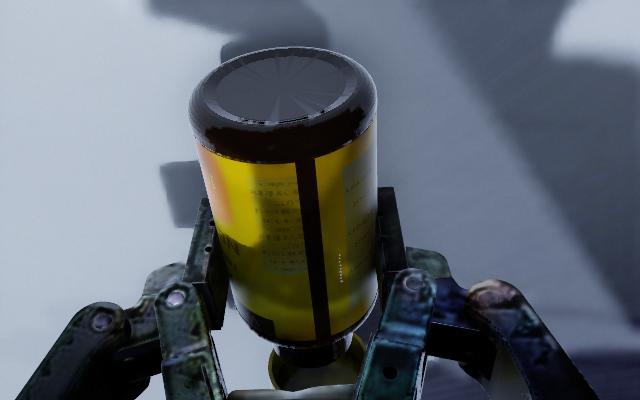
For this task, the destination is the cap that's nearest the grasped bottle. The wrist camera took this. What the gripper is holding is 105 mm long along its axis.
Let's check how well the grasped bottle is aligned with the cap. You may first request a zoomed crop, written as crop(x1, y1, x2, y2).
crop(100, 10, 490, 400)
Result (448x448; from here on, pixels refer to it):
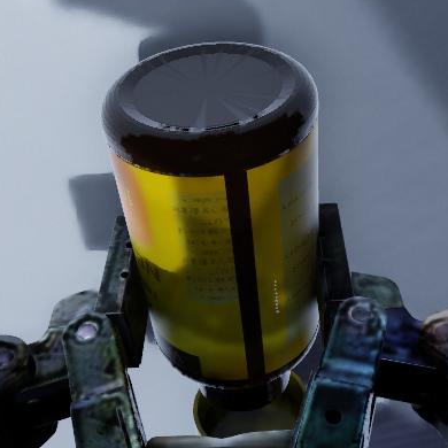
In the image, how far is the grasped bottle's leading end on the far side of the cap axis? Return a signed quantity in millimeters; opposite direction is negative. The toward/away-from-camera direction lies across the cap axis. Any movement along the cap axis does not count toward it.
0
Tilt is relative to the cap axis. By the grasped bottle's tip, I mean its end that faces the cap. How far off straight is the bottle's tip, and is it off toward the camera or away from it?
1.8°, away from the camera
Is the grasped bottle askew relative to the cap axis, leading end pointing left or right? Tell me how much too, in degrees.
left, 0.9°
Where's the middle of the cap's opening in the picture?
(250, 403)
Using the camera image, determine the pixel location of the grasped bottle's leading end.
(243, 371)
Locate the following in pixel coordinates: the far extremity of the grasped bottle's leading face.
(238, 335)
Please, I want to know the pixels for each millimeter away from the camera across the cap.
2.4
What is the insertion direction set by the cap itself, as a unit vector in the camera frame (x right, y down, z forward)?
[0.09, 0.78, 0.61]
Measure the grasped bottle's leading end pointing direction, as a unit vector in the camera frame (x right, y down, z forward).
[0.07, 0.77, 0.64]
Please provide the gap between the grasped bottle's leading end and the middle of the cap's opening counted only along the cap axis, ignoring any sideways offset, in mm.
17 mm
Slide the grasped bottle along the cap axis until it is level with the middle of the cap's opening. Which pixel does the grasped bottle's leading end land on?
(248, 403)
